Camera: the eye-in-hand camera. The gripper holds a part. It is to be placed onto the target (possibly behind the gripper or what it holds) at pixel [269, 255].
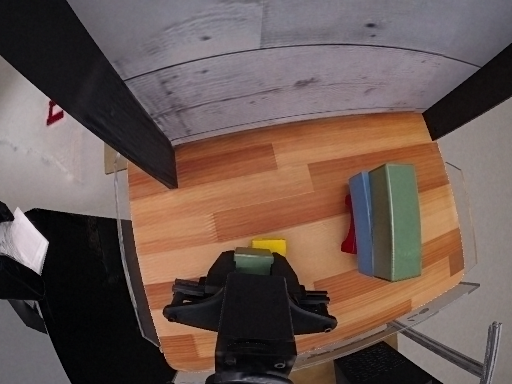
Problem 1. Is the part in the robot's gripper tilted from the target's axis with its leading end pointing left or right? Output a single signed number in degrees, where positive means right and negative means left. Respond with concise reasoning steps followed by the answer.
Leading end at x=251, y=264
20 mm back along its center line: x=252, y=271
If it were straight, that would be at x=252, y=268
The difference has a component of 0.1 px right
At about 1.33 px/mm, that's 0.1 / 1.33 = 0.1 mm
Its back end leans asin(0.1 / 20) = 0° that way
Final answer: 0
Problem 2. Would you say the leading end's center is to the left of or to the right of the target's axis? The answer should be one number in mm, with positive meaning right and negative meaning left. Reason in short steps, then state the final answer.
Leading end at x=251, y=264, target at x=269, y=255
Gap along the axis ≈ 8.3 mm
Pushed straight on, it lands at x=251, y=263
Its miss has a component of 17.8 px left
Scale that way ≈ 1.15 px/mm
Offset = 17.8 / 1.15 = 15.5 mm
Final answer: -15.5
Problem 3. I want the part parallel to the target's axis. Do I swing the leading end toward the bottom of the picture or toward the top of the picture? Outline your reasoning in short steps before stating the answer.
Leading end at x=251, y=264
20 mm back along its center line: x=252, y=271
If it were straight, that would be at x=252, y=268
The difference has a component of 2.8 px toward the bottom of the picture
At about 1.29 px/mm, that's 2.8 / 1.29 = 2.2 mm
Its back end leans asin(2.2 / 20) = 6° that way, so its leading end points toward the top of the picture
Final answer: Down
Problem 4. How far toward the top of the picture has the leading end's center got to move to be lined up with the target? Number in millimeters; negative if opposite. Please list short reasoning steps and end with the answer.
Leading end at x=251, y=264, target at x=269, y=255
Gap along the axis ≈ 8.3 mm
Pushed straight on, it lands at x=251, y=263
Its miss has a component of 7.5 px toward the bottom of the picture
Scale that way ≈ 1.13 px/mm
Offset = 7.5 / 1.13 = 6.6 mm
Final answer: 6.6
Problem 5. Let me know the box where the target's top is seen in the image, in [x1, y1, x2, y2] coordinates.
[251, 238, 286, 272]
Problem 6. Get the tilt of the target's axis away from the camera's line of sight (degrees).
8°
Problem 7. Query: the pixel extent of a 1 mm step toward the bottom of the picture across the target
1.1
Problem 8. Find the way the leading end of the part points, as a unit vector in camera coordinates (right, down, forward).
[-0.03, 0.06, 1.00]
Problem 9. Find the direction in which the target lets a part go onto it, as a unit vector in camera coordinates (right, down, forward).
[-0.03, 0.17, 0.99]
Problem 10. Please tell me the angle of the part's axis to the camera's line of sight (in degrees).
14°
